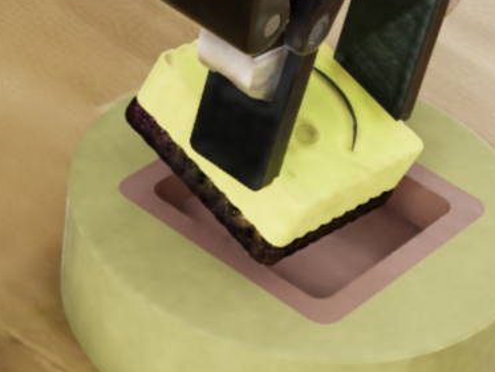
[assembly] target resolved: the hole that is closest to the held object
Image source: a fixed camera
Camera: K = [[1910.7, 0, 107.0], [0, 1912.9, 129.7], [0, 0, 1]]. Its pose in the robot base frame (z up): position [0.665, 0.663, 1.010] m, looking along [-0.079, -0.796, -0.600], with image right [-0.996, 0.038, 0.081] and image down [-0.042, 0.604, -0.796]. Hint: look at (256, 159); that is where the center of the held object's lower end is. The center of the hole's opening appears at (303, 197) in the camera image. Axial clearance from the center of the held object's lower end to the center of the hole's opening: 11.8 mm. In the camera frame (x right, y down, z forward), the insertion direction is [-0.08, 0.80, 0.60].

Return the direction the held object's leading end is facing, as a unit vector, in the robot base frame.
[0.31, -0.12, -0.94]
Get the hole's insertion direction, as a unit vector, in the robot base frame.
[0.00, 0.00, -1.00]
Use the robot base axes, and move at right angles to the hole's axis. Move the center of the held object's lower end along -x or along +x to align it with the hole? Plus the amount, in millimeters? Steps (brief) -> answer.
Move right ≈ 12.7 mm, along [-0.98, 0.21, 0.00]
Move farther from the camera ≈ 3.3 mm, along [-0.21, -0.98, 0.00]
x: 12.7 × -0.98 + 3.3 × -0.21 = -13.1 mm
Final answer: -x, 13.1 mm
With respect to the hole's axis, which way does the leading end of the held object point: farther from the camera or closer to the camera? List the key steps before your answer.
Leading end at (256, 159)
10 mm back along its center line: (275, 131)
If it were straight, that would be at (262, 125)
The difference has a component of 1.4 px closer to the camera
At about 2.49 px/mm, that's 1.4 / 2.49 = 0.6 mm
Its tail end leans asin(0.6 / 10) = 3° that way, so its leading end points farther from the camera
Final answer: Farther
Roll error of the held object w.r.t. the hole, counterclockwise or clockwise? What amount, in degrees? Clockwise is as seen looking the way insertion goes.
Clockwise, 1 degree
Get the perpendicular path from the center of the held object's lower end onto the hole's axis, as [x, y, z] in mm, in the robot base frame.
[-13.1, -0.6, 0.0]
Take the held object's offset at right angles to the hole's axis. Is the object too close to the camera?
Yes.
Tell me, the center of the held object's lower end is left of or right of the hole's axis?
Left
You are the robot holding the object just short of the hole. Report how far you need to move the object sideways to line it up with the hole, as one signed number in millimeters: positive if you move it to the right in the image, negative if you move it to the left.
+12.7 mm
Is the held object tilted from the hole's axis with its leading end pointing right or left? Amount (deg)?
Left, 19 degrees
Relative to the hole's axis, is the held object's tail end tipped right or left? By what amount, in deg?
Right, 19 degrees
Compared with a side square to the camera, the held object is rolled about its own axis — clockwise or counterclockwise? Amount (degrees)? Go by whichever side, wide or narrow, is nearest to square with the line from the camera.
Clockwise, 20 degrees
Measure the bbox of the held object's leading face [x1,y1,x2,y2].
[116, 58, 391, 271]
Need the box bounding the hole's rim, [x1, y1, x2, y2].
[146, 104, 458, 304]
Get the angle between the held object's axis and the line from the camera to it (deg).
52 degrees
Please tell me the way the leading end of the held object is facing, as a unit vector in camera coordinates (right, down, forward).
[-0.39, 0.66, 0.64]
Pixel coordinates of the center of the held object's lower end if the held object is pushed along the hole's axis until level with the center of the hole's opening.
(250, 196)
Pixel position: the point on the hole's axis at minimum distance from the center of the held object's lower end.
(310, 159)
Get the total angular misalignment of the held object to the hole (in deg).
19 degrees
